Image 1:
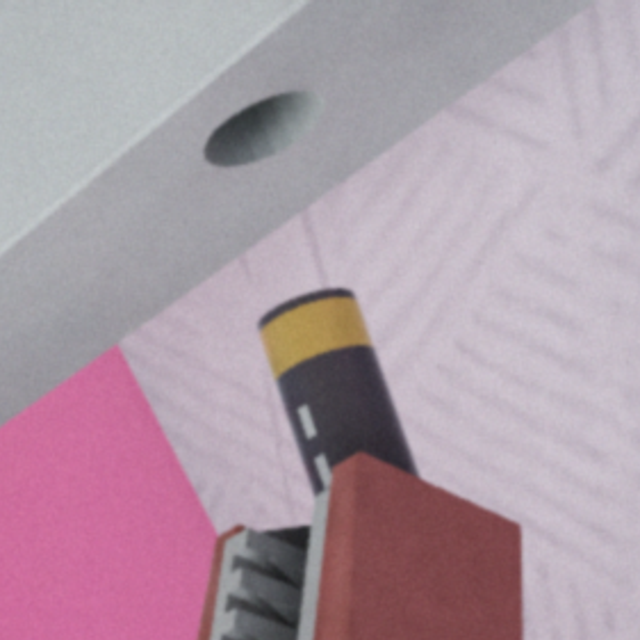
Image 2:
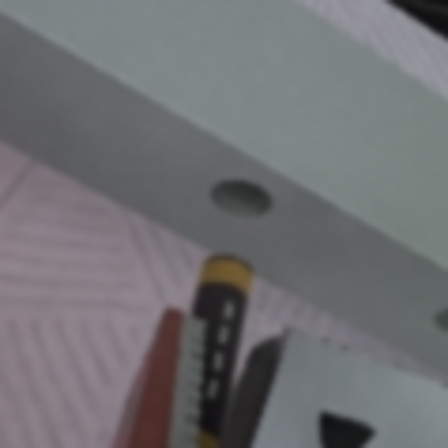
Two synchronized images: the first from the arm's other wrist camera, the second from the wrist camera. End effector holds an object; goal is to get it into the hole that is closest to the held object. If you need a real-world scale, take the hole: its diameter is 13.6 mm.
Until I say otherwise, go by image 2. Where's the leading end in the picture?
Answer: [227, 270]

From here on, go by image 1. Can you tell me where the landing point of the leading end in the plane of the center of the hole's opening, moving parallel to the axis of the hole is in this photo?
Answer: [224, 135]

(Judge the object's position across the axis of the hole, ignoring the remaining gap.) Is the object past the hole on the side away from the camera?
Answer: No

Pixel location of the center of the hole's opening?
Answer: [264, 130]

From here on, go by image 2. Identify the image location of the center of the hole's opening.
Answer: [241, 198]

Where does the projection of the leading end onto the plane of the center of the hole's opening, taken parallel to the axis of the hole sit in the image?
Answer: [246, 186]

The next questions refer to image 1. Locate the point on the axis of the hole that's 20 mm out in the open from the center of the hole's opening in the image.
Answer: [345, 302]

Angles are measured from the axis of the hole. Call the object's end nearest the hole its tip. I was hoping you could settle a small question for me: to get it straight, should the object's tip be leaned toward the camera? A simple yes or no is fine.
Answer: Yes

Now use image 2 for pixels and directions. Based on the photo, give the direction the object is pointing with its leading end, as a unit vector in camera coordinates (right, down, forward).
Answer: [0.15, -0.61, 0.78]

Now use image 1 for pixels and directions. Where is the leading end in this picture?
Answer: [305, 309]

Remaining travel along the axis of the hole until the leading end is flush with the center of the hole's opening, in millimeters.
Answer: 20 mm

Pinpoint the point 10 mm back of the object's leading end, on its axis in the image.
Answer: [337, 402]

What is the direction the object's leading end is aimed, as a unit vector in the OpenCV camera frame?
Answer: [-0.33, -0.93, 0.16]

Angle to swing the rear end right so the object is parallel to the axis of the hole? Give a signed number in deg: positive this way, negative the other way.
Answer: 5

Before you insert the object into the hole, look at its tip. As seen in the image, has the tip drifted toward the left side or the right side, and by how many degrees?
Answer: The right side, 5 degrees

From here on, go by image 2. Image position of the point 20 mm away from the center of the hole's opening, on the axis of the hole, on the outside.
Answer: [222, 283]

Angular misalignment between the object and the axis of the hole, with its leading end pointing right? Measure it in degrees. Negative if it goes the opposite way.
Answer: 0
